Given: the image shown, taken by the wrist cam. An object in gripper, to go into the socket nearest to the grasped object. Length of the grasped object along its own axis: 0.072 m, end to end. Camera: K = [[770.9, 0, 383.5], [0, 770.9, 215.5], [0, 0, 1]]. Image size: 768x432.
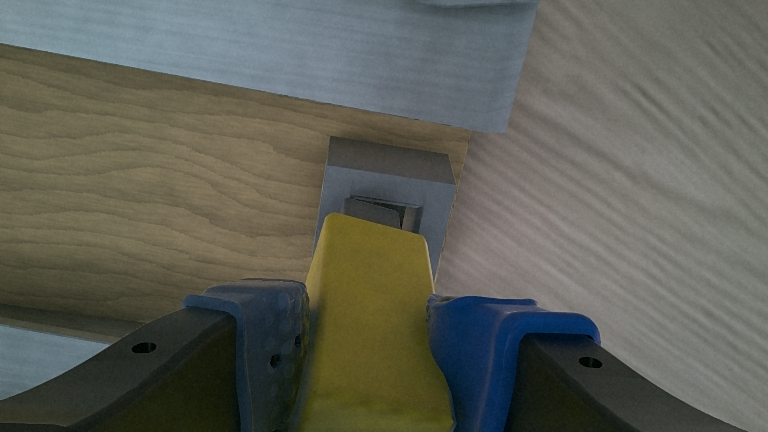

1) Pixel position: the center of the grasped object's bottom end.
(363, 223)

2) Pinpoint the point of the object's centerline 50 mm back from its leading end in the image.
(364, 363)

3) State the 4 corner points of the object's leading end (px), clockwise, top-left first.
(346, 194), (395, 207), (380, 250), (333, 238)

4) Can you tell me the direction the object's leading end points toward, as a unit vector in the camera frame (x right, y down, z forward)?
[-0.03, -0.43, 0.90]

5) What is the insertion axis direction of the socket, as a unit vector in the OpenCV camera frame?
[-0.02, -0.43, 0.90]

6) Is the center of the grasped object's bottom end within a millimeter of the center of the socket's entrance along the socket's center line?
yes

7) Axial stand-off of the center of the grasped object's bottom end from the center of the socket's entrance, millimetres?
0.6 mm

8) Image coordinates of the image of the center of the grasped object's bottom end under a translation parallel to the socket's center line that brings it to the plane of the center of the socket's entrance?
(363, 221)

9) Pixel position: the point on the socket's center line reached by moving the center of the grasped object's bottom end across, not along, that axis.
(381, 234)

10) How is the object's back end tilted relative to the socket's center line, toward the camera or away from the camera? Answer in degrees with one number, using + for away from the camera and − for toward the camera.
0.1

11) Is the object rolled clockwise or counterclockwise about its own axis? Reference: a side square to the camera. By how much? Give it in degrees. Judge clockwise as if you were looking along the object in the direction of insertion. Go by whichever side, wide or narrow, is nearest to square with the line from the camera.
clockwise, 16.6°

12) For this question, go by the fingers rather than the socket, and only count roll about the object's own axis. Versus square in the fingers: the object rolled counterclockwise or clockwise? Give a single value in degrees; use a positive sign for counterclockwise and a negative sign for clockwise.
-14.5

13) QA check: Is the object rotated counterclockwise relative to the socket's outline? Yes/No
No

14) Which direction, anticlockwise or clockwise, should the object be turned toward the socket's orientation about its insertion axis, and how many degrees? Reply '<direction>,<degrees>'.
anticlockwise,7.1

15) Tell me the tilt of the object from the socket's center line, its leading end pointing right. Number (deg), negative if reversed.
-0.3

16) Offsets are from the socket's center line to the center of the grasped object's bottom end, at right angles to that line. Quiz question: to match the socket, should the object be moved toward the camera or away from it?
Away from it

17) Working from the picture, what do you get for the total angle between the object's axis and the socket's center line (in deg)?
0.3°
